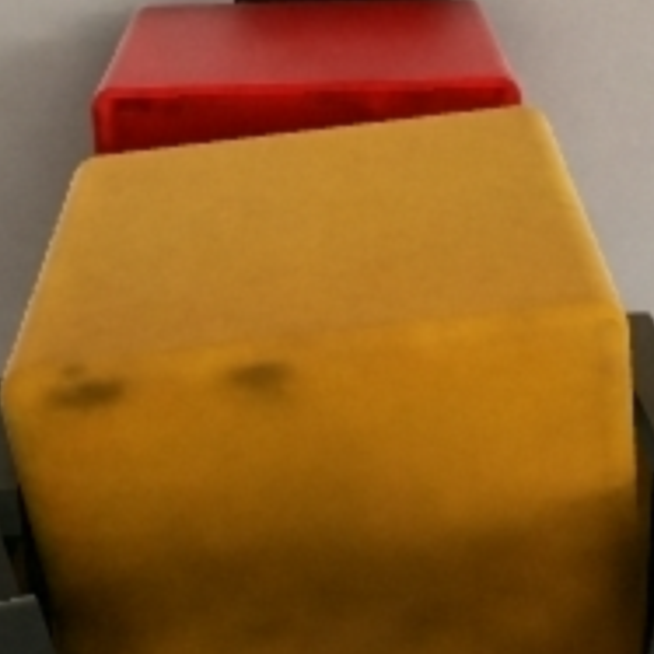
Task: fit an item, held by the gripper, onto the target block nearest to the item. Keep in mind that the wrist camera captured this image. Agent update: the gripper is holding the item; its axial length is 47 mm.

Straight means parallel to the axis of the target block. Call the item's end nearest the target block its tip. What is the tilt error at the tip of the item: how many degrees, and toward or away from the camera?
4° toward the camera
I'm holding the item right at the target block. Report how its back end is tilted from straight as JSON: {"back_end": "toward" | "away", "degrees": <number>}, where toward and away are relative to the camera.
{"back_end": "away", "degrees": 4}
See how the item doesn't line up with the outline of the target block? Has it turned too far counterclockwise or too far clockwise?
counterclockwise
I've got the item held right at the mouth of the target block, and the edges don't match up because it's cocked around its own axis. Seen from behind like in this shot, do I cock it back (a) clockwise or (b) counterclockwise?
a
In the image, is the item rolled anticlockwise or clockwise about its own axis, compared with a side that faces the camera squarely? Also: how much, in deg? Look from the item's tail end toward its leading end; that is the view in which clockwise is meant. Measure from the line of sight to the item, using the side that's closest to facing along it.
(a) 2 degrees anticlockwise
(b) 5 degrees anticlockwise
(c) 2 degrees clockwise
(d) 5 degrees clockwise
b
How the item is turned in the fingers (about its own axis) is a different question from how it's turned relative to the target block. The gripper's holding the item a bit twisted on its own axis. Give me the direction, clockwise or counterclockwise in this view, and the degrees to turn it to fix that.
Clockwise, 6°
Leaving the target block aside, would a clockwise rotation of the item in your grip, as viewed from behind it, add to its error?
No
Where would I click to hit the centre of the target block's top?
x=312, y=294
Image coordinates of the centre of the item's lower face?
x=335, y=333
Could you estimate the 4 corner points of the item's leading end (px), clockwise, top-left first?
x=75, y=153, x=541, y=97, x=568, y=492, x=155, y=539
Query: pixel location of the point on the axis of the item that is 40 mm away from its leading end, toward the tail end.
x=344, y=556
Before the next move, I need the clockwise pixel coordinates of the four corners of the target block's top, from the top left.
x=88, y=96, x=521, y=84, x=515, y=473, x=122, y=485
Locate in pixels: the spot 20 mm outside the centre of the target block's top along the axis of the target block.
x=312, y=369
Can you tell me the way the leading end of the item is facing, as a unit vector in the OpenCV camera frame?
[-0.02, -0.44, 0.90]
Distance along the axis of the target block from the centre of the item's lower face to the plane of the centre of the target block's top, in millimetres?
11 mm
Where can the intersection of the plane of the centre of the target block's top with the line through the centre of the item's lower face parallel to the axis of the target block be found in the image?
x=334, y=295
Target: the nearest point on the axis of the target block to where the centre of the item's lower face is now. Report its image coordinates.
x=312, y=332
